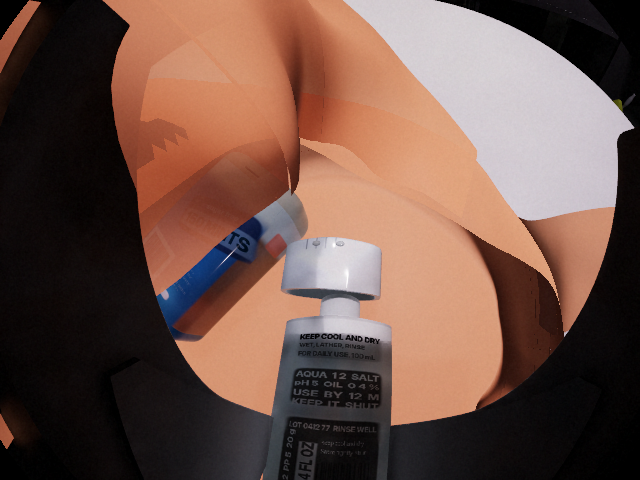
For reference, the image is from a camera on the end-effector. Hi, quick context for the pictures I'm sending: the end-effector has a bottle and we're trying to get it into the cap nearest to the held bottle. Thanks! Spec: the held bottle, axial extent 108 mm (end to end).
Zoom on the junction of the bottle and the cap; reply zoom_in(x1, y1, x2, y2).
zoom_in(240, 200, 450, 410)
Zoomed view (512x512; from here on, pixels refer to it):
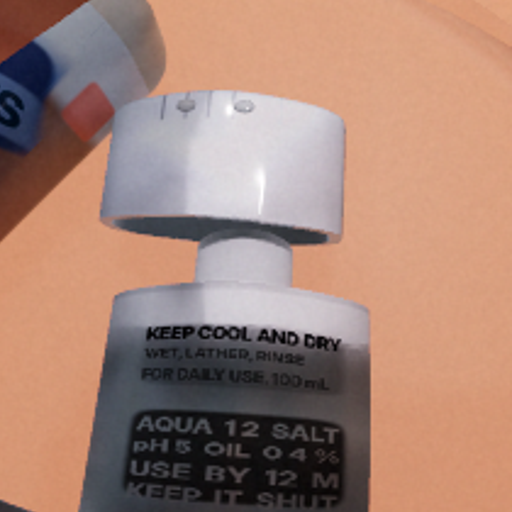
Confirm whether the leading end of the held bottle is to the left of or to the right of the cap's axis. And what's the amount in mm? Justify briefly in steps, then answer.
Leading end at (245,250), cap at (218,231)
Gap along the axis ≈ 2.9 mm
Pushed straight in, it lands at (246,235)
Its miss has a component of 28.2 px to the right
Scale that way ≈ 5.36 px/mm
Offset = 28.2 / 5.36 = 5.3 mm
=> right, 5.3 mm
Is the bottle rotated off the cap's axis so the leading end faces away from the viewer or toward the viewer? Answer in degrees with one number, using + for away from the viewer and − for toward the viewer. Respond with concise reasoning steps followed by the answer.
If it were straight, the bottle would be seen about 81° from end-on
It's seen about 64° from end-on
Its tail end leans 81 - 64 = 17° toward the viewer, so its leading end points away from the viewer
=> 17
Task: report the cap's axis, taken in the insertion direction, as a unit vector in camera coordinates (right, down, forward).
[0.10, -0.92, 0.38]
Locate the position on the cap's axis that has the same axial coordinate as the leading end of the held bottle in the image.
(217,246)
